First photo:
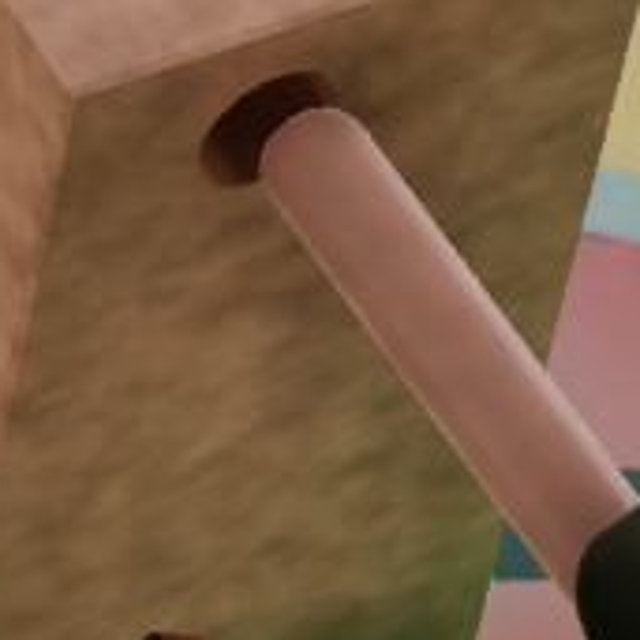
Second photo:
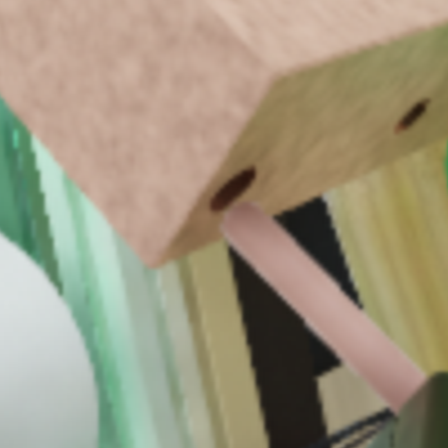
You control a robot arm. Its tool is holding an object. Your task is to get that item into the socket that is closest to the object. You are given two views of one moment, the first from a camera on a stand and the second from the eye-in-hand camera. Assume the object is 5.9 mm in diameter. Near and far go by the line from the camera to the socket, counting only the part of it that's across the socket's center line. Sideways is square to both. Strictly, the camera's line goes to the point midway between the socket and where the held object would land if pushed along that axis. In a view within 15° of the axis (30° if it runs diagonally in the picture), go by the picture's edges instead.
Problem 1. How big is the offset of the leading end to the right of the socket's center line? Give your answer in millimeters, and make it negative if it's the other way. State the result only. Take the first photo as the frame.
1.0

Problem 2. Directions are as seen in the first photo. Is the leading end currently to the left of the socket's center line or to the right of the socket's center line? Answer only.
Right
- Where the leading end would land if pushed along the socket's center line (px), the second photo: x=219, y=197
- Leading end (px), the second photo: x=232, y=211
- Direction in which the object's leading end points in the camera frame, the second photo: [-0.68, -0.65, 0.35]
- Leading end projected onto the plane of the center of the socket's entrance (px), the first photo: x=270, y=98
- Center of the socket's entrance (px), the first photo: x=268, y=128
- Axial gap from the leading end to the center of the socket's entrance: 2.6 mm

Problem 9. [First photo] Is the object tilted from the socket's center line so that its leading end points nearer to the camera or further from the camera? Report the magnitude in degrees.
1 deg nearer
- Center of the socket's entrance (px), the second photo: x=232, y=190
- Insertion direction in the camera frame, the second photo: [-0.67, -0.67, 0.34]
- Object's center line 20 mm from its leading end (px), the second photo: x=338, y=320
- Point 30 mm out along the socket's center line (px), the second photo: x=389, y=356

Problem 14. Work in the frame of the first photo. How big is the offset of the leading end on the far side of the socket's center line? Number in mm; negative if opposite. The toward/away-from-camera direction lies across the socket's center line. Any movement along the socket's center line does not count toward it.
-2.4

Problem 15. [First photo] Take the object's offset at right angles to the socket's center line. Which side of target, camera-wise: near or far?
Near.
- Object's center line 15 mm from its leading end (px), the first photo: x=446, y=336
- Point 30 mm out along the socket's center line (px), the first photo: x=560, y=542
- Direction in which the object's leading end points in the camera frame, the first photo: [-0.50, -0.69, 0.52]
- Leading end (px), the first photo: x=295, y=133

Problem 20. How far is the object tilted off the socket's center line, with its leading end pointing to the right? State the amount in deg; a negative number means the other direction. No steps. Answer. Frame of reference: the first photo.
-1
